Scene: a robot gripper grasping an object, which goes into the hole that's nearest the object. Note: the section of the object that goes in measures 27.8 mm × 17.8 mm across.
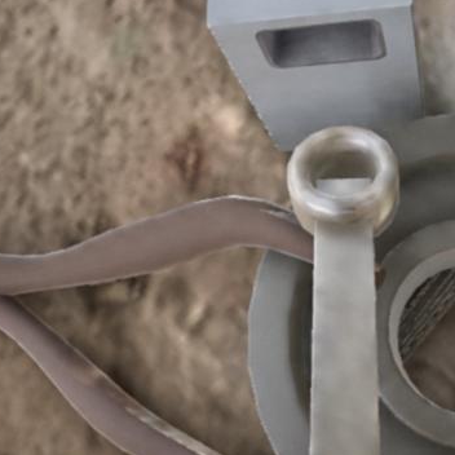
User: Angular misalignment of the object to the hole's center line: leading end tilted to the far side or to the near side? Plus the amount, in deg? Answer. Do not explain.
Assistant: 17° to the far side
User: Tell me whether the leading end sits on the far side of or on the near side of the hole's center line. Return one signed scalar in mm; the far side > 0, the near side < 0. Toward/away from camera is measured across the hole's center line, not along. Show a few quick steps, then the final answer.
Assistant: Leading end at [342, 142], hole at [322, 45]
Gap along the axis ≈ 24.4 mm
Pushed straight in, it lands at [340, 60]
Its miss has a component of 15.5 px to the far side
Scale that way ≈ 1.75 px/mm
Offset = 15.5 / 1.75 = 8.9 mm
Final answer: 8.9
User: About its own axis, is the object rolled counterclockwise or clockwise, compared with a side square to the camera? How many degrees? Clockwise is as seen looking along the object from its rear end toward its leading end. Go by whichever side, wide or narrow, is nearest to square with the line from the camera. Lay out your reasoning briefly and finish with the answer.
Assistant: Across its leading end, its midline runs from [320, 143] to [365, 141]
Square to the camera, that would run from [320, 142] to [365, 141]
So it's rolled about 2° counterclockwise
Final answer: 2° counterclockwise
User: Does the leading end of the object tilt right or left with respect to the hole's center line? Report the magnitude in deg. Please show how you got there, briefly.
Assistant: Leading end at [342, 142]
50 mm back along its center line: [347, 313]
If it were straight, that would be at [349, 333]
The difference has a component of 1.9 px left
At about 4.26 px/mm, that's 1.9 / 4.26 = 0.4 mm
Its rear end leans asin(0.4 / 50) = 0° that way
Final answer: 0°
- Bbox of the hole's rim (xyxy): [258, 20, 382, 67]
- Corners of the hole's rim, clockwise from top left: [258, 32], [374, 20], [382, 57], [275, 67]
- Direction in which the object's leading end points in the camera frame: [0.00, -0.78, 0.63]
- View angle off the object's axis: 51°
